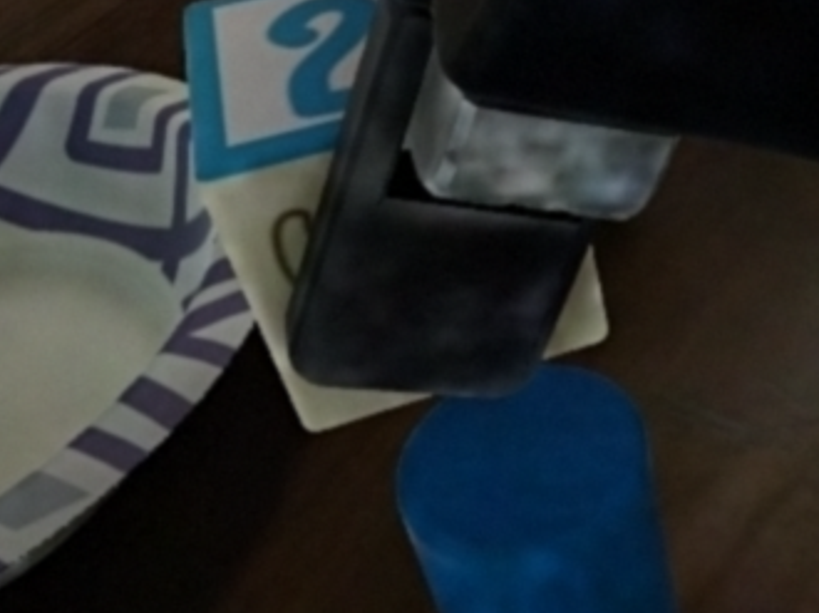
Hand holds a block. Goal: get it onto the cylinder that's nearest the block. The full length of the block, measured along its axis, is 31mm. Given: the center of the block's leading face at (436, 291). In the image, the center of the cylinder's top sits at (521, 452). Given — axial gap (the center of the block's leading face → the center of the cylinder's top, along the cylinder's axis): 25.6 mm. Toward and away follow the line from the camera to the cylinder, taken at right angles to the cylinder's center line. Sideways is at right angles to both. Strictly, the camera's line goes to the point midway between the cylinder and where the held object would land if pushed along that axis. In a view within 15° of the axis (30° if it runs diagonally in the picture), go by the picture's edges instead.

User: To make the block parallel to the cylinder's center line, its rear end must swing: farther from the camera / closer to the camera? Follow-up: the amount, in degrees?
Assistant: 0°
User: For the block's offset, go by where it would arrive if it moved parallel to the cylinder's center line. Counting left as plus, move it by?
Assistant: -3.8 mm
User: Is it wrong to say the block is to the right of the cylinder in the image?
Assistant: Yes
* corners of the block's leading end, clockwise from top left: (278, 244), (539, 168), (613, 342), (307, 444)
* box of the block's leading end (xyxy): [278, 168, 613, 444]
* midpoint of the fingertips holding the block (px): (381, 252)
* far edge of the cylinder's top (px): (494, 367)
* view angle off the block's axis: 49°
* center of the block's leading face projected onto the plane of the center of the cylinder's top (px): (485, 450)
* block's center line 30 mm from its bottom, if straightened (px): (362, 48)
